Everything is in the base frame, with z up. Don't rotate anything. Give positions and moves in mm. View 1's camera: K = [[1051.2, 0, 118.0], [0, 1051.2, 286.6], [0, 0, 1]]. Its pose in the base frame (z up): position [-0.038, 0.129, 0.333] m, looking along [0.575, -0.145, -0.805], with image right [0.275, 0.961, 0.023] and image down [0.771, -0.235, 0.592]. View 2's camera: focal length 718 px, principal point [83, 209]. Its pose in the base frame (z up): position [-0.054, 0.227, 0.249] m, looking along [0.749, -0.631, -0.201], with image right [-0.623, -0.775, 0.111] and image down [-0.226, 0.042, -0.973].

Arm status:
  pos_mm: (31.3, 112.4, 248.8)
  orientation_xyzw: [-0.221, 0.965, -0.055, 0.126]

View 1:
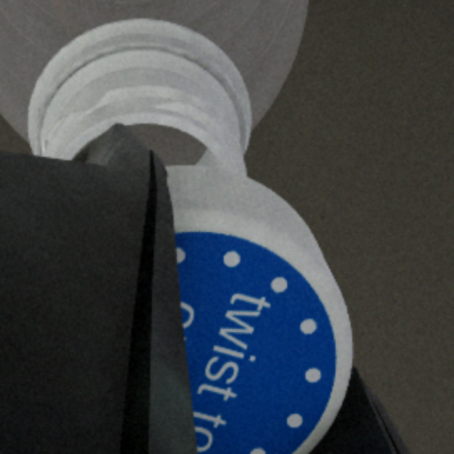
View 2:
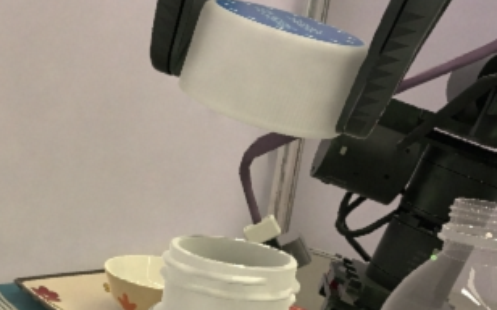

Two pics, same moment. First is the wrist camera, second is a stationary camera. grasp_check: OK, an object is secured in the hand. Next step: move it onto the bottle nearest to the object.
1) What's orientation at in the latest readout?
[-0.221, 0.965, -0.055, 0.126]
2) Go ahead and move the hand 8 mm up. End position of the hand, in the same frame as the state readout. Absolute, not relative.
(31.3, 112.4, 256.8)
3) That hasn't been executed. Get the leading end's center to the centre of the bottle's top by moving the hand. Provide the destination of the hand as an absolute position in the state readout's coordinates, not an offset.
(34.9, 108.3, 220.1)
